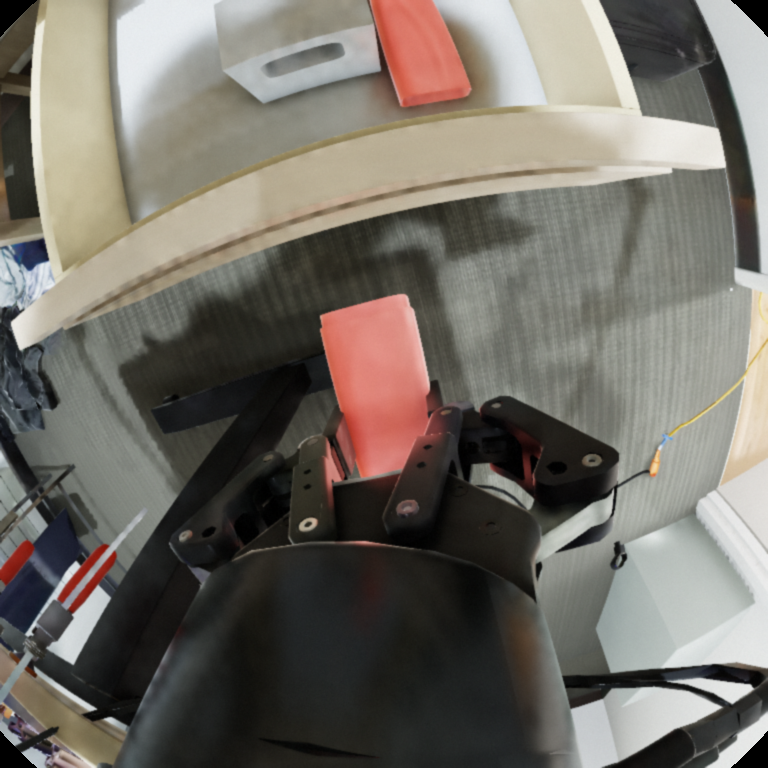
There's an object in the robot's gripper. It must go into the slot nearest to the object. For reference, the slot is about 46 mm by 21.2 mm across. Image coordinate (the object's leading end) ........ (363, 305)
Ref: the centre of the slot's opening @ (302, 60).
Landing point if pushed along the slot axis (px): (302, 37)
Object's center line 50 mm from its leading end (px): (387, 408)
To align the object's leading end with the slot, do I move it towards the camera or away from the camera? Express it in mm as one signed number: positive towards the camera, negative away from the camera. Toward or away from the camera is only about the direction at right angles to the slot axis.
-24.8
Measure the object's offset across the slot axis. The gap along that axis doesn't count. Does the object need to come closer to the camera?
No.
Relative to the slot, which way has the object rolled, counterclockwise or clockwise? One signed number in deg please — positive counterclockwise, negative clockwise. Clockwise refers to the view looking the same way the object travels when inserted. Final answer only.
7
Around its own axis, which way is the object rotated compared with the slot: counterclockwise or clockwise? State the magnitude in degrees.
Counterclockwise, 7°
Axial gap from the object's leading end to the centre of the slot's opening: 143.9 mm
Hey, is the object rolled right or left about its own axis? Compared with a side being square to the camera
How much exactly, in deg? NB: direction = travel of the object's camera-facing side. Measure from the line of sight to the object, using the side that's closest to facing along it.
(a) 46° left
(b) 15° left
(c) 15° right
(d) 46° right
b
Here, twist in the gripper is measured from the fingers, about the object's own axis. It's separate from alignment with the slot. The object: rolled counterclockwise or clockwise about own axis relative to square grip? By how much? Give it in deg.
Counterclockwise, 6°
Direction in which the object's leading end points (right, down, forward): [-0.22, -0.97, -0.08]
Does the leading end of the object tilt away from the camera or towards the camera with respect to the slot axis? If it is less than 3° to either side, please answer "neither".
Away
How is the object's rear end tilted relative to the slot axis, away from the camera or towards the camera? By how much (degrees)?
Towards, 18°
